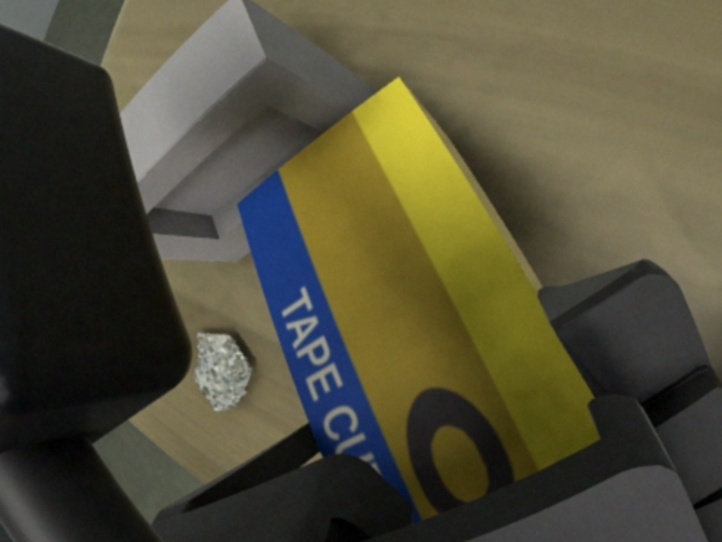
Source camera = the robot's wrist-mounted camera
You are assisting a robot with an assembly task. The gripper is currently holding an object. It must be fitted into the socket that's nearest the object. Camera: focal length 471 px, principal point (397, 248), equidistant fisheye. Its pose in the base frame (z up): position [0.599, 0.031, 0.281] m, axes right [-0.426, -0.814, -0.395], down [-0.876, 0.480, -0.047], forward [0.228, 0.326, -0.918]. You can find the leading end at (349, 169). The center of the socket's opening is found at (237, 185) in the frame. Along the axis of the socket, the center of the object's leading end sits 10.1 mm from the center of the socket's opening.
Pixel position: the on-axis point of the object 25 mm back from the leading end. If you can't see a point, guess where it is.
(370, 214)

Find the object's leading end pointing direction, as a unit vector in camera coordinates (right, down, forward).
[-0.40, -0.81, 0.44]

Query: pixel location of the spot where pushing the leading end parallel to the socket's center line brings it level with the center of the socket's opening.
(340, 150)

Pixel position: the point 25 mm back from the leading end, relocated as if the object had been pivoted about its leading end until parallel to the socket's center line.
(372, 219)

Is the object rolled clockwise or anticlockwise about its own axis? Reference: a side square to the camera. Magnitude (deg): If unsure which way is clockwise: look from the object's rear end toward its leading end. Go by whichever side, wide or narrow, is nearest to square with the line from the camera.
Anticlockwise, 18 degrees

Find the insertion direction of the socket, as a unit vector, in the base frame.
[1.00, 0.00, 0.00]

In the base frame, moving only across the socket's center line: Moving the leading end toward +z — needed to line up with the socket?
Yes

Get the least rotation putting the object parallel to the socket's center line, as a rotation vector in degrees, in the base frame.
[0, -12, -5]

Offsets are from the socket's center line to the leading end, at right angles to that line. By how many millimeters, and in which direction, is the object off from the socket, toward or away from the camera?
8.2 mm away from the camera

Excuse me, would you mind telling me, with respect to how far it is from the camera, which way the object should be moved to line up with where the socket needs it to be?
Nearer the camera

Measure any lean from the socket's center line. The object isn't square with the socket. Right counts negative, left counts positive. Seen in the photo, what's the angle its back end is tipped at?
2°

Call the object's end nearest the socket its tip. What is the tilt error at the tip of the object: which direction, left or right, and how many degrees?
Right, 2°

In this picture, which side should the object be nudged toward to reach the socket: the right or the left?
It should be nudged toward the left.

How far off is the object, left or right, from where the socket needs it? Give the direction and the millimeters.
46.7 mm right

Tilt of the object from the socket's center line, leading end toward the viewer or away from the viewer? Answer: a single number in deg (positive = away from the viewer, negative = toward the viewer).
13

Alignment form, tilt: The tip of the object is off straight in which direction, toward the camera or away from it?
The tip is off straight by 13° away from the camera.

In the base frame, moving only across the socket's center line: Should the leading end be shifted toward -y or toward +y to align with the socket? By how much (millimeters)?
+y, 37.4 mm

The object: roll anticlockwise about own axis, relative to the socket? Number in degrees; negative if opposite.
-3

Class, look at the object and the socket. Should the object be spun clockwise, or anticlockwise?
anticlockwise
